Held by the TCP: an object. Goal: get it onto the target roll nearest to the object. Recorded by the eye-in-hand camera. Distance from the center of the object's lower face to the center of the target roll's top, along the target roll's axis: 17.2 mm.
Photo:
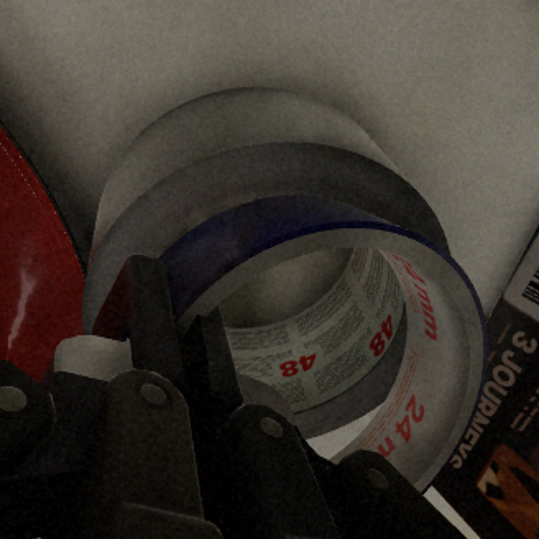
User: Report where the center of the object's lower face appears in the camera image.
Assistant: (278, 364)

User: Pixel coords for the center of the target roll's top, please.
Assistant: (271, 323)

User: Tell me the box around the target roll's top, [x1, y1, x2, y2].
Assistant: [81, 142, 453, 447]

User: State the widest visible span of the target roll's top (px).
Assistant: 376

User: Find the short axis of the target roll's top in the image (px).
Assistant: 300

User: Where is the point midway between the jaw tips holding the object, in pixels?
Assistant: (151, 305)

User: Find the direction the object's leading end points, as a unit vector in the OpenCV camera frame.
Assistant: [-0.33, -0.38, 0.86]

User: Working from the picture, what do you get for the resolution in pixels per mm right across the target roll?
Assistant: 3.6

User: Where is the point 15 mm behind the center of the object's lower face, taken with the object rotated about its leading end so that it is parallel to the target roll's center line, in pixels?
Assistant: (289, 406)

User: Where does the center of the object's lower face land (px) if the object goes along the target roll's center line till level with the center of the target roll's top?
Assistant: (267, 324)

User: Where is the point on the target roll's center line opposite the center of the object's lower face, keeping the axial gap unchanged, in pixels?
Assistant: (282, 363)

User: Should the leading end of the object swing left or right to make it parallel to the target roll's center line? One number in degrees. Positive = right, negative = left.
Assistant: +16

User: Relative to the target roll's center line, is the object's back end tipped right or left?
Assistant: Right

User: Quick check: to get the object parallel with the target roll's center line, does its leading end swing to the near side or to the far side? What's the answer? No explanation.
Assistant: Near side

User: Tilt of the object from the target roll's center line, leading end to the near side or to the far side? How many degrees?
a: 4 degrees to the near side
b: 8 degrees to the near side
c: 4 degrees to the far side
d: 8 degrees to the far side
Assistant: d

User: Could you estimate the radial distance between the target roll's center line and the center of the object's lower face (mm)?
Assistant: 1.0
